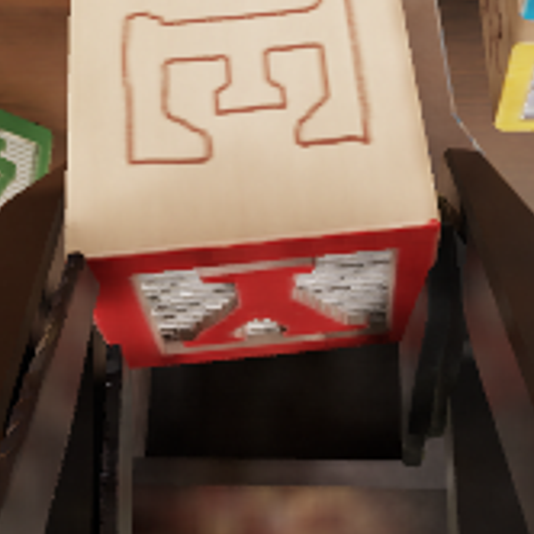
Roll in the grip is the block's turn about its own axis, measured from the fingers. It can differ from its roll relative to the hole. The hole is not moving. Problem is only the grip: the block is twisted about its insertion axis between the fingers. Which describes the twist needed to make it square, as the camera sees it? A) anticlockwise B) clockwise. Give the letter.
B
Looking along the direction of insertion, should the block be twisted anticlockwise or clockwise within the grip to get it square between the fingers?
clockwise
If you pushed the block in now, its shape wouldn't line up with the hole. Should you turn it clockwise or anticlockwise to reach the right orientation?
Turn it clockwise.
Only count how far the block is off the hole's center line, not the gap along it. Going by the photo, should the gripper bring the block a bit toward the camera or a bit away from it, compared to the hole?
A bit toward the camera, 7 mm.
